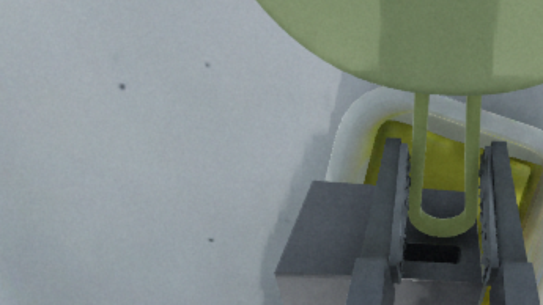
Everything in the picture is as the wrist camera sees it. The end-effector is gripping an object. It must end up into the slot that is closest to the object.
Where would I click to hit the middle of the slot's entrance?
(425, 252)
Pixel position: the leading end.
(442, 232)
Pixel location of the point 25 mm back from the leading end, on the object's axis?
(444, 173)
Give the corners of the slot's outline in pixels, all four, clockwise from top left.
(391, 241), (460, 246), (461, 264), (388, 259)
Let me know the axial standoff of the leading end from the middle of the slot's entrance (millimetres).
1.8
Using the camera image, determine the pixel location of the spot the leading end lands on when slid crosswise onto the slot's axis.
(426, 249)
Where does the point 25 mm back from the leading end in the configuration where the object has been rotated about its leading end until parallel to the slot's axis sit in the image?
(449, 177)
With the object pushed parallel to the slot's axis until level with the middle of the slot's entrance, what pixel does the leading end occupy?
(441, 235)
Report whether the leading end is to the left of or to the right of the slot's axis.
Right
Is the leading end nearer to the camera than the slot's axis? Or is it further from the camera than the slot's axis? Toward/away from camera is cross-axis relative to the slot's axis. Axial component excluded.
Further
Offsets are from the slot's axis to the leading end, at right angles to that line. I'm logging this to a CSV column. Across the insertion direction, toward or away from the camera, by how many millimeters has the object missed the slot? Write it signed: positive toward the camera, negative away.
-8.6
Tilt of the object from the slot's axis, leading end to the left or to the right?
Right
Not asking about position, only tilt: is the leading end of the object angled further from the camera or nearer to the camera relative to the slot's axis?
Nearer
